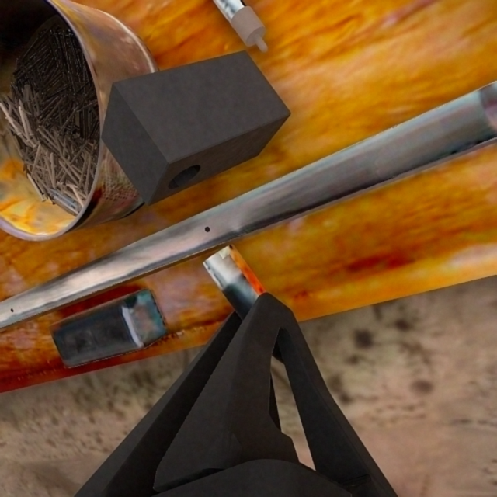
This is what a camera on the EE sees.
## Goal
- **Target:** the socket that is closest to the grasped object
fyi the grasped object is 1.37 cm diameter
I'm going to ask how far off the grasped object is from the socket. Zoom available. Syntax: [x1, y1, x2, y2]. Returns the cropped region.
[90, 150, 290, 350]
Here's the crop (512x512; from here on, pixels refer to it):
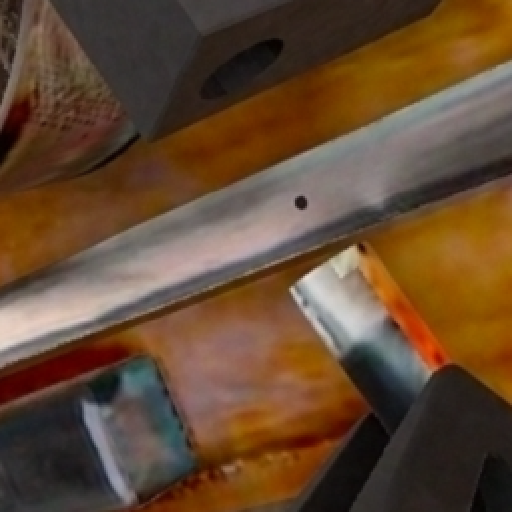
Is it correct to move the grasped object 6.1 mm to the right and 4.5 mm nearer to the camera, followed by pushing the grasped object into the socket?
Yes. It's already straight, so go ahead.
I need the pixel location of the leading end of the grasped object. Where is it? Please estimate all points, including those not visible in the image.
x=326, y=264
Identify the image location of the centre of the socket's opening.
x=242, y=69
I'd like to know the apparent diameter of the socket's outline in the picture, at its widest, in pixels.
99
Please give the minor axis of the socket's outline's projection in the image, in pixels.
30
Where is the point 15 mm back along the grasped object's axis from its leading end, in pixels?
x=385, y=349
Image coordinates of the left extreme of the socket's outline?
x=200, y=97
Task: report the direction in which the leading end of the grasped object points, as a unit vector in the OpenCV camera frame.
[-0.57, -0.82, 0.08]
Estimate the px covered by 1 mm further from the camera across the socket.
2.1
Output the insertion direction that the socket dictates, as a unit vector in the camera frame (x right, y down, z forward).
[-0.57, -0.82, 0.07]
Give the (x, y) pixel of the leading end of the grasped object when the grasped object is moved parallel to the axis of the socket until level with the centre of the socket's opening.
x=212, y=100
